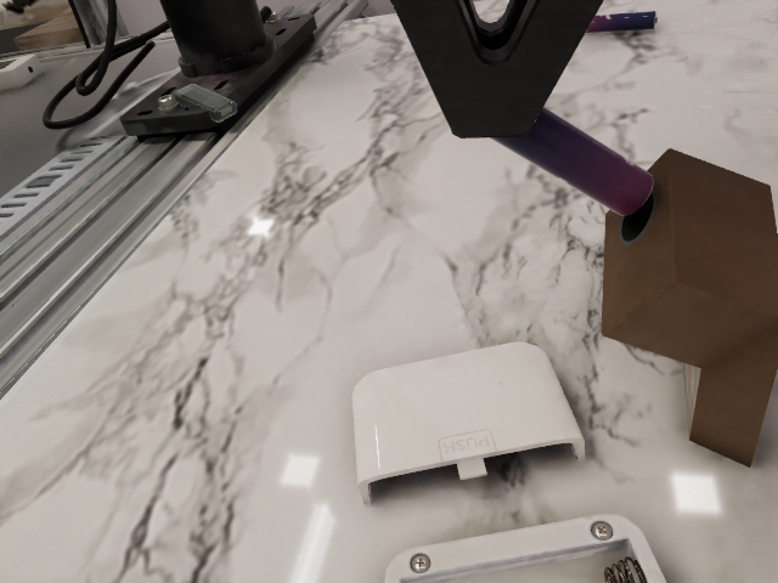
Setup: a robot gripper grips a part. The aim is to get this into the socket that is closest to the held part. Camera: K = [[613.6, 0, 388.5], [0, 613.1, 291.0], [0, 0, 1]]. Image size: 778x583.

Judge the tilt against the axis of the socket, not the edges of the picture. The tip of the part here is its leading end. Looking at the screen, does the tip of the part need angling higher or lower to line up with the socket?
Higher
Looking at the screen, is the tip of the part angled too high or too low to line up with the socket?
Too low
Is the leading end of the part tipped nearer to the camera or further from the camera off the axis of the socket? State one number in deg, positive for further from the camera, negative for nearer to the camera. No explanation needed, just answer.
+6
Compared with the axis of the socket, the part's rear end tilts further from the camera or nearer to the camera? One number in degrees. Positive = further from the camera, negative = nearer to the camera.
-6
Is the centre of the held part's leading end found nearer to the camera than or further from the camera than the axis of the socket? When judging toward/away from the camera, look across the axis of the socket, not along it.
Nearer
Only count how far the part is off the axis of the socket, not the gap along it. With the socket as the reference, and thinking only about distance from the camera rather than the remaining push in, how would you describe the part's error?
Closer to the camera than the target
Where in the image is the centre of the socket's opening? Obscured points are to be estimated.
[636, 215]
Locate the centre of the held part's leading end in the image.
[636, 195]
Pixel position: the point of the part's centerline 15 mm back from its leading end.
[580, 161]
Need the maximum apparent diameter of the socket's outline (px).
56 px
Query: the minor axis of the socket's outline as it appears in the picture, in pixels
23 px
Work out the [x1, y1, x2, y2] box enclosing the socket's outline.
[621, 189, 653, 241]
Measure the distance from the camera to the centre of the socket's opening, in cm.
14.4 cm
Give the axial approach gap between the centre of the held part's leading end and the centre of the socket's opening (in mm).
3 mm
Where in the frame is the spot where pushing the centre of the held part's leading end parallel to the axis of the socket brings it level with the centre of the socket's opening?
[650, 200]
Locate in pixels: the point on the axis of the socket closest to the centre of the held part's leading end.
[623, 211]
